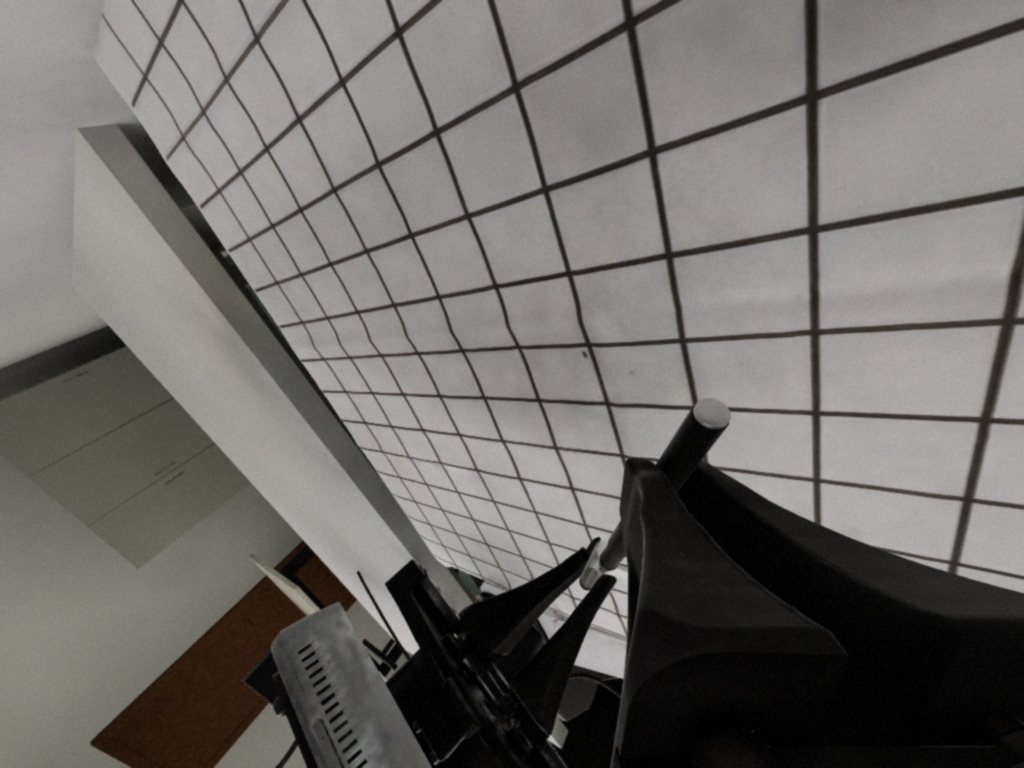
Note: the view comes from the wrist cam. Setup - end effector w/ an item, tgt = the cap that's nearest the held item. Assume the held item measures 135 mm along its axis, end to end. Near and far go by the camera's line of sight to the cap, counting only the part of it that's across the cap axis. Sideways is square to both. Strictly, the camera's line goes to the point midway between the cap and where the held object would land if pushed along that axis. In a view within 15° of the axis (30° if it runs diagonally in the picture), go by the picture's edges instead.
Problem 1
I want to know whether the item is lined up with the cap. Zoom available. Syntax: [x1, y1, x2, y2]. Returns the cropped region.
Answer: [540, 530, 640, 630]
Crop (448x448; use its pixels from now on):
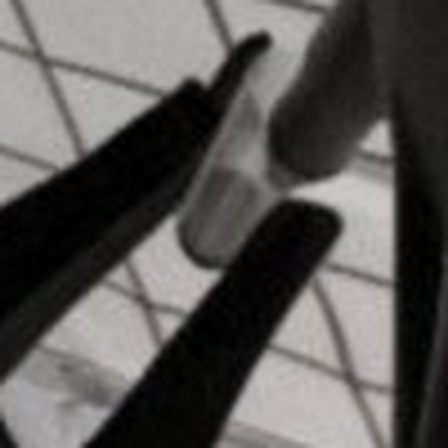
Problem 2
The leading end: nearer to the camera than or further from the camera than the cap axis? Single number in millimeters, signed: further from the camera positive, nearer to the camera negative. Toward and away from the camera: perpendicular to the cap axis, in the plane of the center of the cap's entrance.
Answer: -9.5
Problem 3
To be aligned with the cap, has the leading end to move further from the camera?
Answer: yes
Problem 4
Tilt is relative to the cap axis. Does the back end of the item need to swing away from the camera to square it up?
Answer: Yes
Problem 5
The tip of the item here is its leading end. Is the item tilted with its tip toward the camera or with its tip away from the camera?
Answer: It's tilted 9.2° with its tip away from the camera.
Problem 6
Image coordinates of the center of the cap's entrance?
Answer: [290, 90]
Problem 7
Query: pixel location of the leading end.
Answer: [283, 174]
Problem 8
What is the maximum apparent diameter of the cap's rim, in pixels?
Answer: 88 px
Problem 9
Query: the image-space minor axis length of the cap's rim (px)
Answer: 72 px
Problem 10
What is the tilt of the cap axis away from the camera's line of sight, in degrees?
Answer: 28.7°
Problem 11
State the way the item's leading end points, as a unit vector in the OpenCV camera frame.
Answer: [0.00, 0.62, 0.79]
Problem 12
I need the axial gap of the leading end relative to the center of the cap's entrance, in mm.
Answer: 1.4 mm
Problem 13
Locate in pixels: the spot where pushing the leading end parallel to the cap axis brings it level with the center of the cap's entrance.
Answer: [280, 179]
